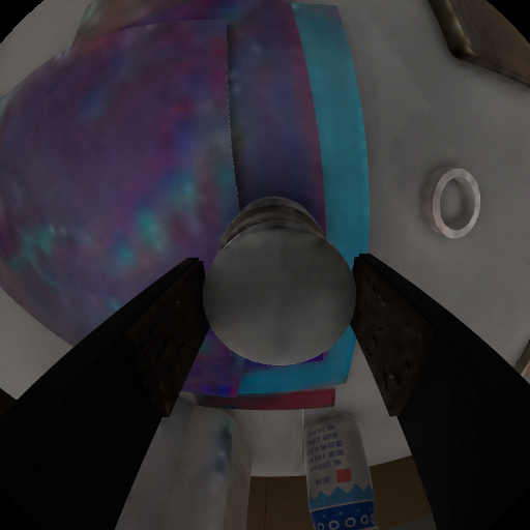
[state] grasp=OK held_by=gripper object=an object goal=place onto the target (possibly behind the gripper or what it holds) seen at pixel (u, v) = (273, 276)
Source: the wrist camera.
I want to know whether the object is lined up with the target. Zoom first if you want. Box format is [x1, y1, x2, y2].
[180, 140, 430, 390]
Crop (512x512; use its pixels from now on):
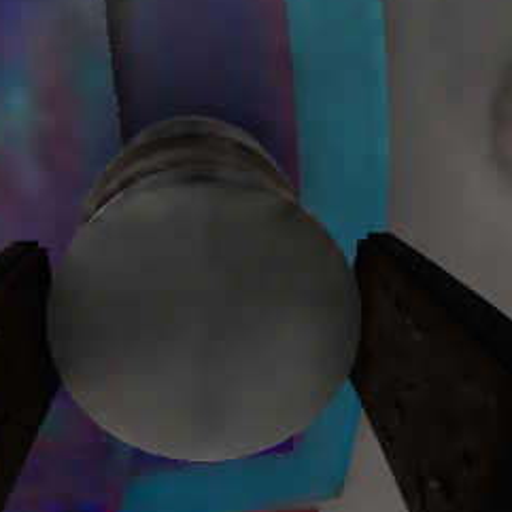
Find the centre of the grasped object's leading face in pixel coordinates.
(203,302)
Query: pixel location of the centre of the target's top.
(191,279)
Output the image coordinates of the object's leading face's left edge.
(68,300)
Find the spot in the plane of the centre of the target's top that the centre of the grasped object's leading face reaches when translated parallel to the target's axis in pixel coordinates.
(203,290)
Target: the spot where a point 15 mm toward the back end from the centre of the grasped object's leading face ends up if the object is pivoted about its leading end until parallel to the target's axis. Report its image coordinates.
(204,348)
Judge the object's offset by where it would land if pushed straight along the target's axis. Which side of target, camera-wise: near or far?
Far.
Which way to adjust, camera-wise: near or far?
Near.
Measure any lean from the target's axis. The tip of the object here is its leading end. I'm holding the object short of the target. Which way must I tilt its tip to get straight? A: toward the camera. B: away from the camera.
A
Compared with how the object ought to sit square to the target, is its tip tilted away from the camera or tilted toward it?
Away from the camera
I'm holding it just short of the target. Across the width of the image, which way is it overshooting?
To the right.
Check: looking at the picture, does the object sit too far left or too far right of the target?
Too far right
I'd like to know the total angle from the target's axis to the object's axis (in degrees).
4 degrees
